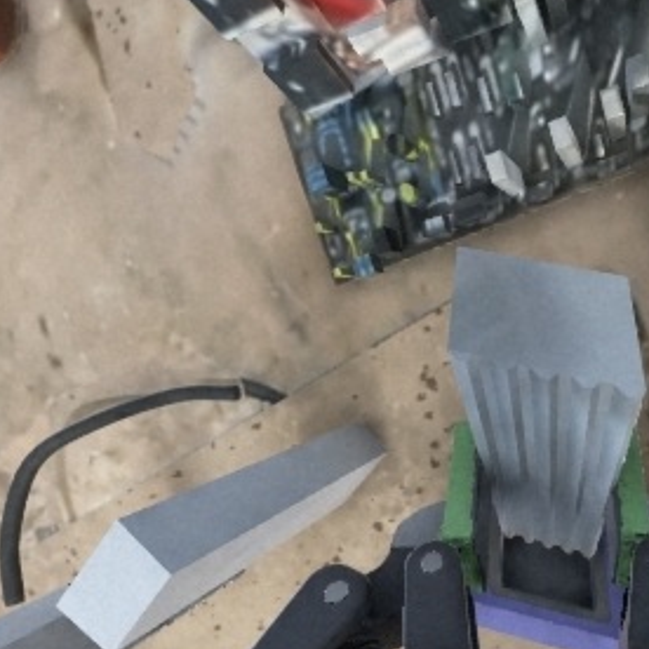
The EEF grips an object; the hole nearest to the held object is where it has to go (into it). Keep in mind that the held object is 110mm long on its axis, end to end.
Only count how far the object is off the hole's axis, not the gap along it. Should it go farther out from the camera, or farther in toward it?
Farther in toward the camera, 15.9 mm.
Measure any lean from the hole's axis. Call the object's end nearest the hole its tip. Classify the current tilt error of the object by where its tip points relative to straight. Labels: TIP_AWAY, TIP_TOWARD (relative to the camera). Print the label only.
TIP_AWAY
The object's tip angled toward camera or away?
away
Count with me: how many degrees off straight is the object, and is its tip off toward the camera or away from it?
14 degrees, away from the camera.
